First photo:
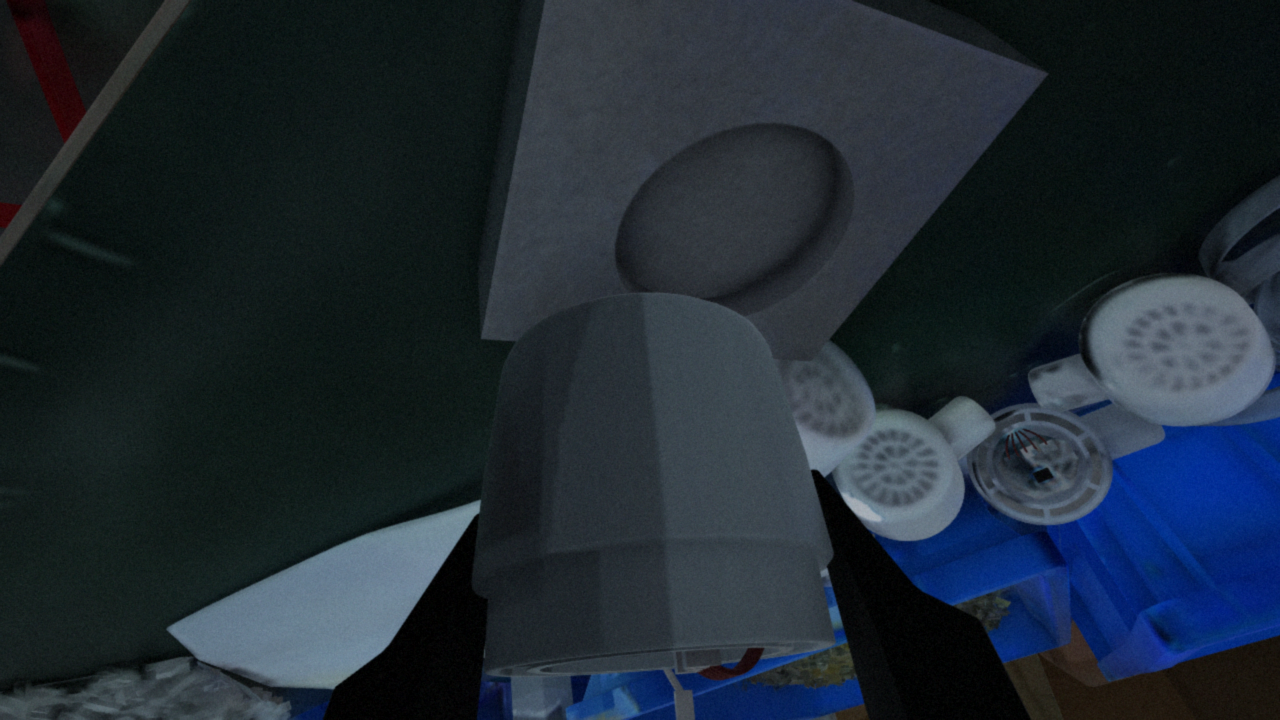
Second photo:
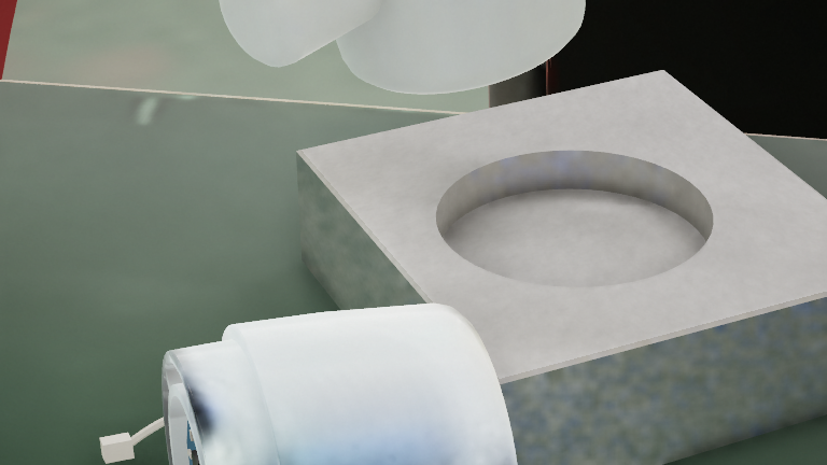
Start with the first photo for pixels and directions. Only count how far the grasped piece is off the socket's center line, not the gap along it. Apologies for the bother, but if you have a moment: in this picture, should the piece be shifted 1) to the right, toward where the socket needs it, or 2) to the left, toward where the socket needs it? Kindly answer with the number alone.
1
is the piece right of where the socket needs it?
no
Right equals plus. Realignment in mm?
30.4 mm
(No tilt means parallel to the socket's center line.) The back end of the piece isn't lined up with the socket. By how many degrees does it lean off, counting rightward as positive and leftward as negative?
-9.4°
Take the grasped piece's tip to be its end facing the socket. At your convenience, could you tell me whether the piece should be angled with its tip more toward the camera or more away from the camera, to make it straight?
Away
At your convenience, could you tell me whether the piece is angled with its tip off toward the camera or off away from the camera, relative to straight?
Toward
